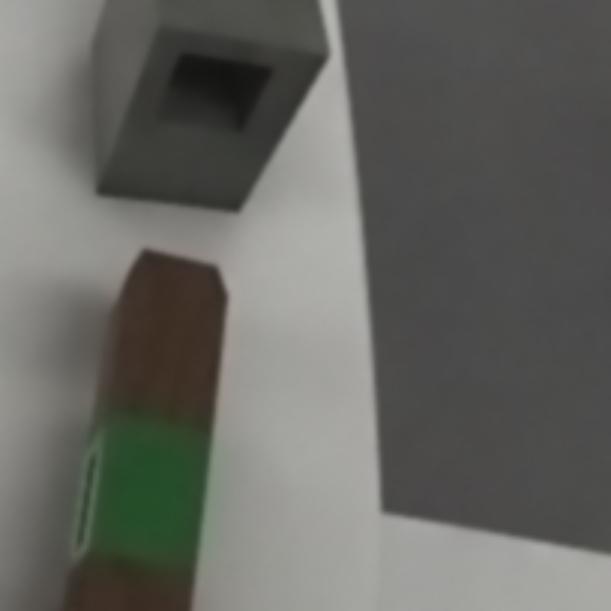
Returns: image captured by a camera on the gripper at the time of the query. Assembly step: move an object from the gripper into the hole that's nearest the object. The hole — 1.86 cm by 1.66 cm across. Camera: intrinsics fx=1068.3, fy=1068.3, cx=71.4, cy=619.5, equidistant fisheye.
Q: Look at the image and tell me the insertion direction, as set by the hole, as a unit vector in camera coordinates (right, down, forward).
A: [-0.01, -0.97, 0.24]
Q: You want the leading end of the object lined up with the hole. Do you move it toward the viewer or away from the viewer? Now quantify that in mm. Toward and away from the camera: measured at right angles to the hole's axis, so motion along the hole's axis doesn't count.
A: 6.0 mm toward
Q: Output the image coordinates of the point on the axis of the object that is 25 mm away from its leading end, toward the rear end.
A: (151,413)
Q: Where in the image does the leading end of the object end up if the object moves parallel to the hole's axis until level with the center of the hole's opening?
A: (158,119)
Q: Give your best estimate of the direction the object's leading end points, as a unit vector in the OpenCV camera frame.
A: [0.15, -0.97, 0.20]
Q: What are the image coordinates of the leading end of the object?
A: (169,276)
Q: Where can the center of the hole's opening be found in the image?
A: (212,94)
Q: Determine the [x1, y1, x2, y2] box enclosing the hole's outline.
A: [153, 52, 274, 133]
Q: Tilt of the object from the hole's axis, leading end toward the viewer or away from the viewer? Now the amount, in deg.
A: 1 degree toward
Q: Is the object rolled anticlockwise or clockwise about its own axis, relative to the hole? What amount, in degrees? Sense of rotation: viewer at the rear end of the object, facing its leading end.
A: 1 degree anticlockwise
